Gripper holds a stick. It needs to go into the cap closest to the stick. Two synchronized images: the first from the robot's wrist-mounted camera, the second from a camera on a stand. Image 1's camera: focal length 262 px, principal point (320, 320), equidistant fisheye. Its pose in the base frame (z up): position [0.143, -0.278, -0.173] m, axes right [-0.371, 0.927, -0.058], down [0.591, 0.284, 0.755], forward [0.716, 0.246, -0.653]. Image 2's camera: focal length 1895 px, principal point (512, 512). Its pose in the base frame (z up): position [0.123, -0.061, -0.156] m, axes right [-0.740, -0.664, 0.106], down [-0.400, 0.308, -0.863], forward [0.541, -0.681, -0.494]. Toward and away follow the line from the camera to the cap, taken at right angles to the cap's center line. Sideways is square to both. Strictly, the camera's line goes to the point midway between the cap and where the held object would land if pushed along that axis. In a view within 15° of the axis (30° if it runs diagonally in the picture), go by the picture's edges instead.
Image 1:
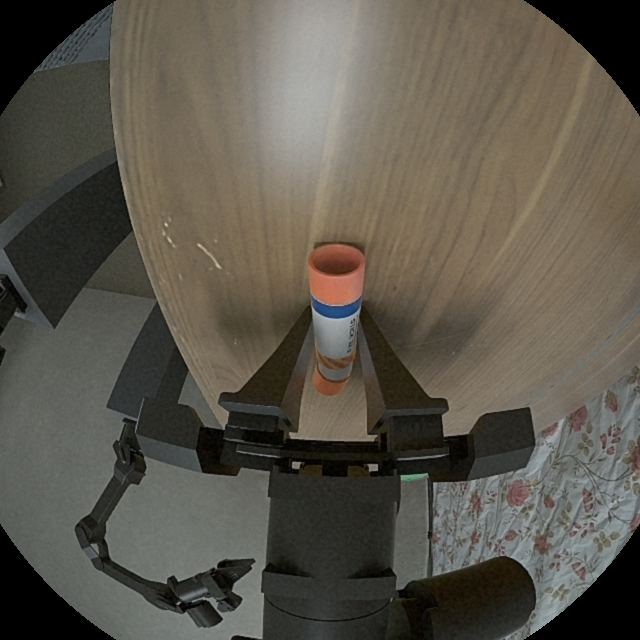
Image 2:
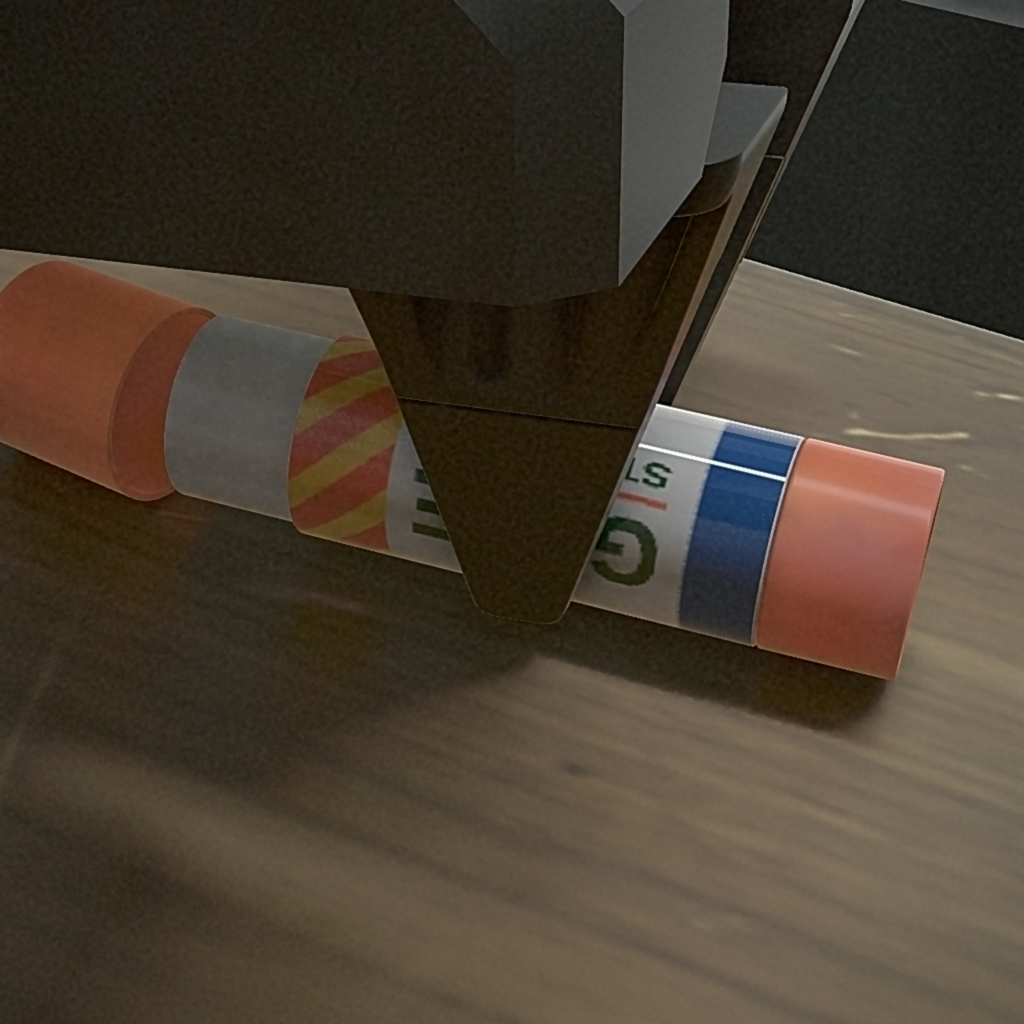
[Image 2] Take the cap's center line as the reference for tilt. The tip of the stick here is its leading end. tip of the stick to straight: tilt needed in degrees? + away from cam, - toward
+10°

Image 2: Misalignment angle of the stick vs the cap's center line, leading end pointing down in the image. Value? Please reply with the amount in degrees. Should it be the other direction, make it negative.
+7

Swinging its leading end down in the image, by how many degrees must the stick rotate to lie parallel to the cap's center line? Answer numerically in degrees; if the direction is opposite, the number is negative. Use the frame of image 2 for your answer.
-7

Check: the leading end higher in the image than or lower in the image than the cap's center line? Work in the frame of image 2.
Higher

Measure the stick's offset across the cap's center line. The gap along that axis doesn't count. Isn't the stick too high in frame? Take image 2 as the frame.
Yes
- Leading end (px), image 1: (335, 365)
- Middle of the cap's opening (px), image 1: (334, 367)
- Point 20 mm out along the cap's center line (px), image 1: (340, 353)
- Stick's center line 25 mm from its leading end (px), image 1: (335, 346)
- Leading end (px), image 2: (205, 405)
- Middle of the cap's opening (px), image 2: (174, 405)
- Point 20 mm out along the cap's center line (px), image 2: (295, 452)
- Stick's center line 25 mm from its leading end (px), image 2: (380, 446)
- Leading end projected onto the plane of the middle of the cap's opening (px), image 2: (176, 393)
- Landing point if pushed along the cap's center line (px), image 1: (333, 369)
